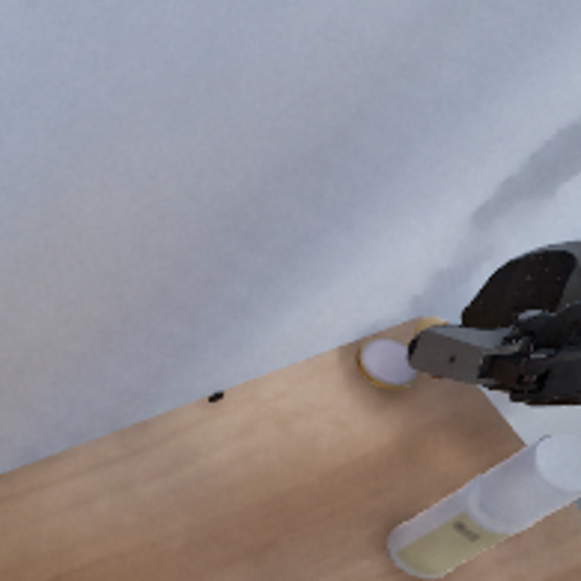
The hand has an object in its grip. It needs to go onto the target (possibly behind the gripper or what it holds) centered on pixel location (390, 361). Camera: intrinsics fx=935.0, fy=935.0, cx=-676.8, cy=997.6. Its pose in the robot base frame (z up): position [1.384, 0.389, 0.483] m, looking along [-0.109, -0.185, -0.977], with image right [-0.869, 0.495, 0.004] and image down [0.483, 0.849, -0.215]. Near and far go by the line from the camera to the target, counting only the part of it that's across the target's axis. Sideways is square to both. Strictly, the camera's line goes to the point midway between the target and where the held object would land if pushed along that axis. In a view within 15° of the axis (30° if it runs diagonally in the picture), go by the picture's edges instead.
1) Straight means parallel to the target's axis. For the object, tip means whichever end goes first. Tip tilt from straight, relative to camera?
5° toward the camera.
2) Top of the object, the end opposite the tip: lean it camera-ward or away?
Camera-ward
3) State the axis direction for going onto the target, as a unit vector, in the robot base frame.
[0.00, 0.00, -1.00]
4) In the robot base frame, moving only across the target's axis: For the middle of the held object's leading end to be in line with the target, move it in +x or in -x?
-x
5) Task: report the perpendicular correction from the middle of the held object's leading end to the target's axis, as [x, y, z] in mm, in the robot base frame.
[-4.1, -10.7, 0.0]
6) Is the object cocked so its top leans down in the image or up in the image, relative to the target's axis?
down
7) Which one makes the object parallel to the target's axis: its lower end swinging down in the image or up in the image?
down
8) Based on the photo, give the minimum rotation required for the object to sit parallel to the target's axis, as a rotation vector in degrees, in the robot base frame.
[15, 7, 0]
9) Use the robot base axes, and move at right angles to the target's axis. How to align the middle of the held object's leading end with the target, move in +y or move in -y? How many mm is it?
-y, 10.7 mm
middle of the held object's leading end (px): [435, 347]
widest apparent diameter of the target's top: 65 px
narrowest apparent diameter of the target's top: 47 px
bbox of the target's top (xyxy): [359, 336, 422, 386]
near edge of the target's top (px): [370, 376]
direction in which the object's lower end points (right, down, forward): [-0.24, 0.04, 0.97]
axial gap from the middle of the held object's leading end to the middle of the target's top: 19.9 mm
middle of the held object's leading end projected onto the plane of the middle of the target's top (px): [397, 376]
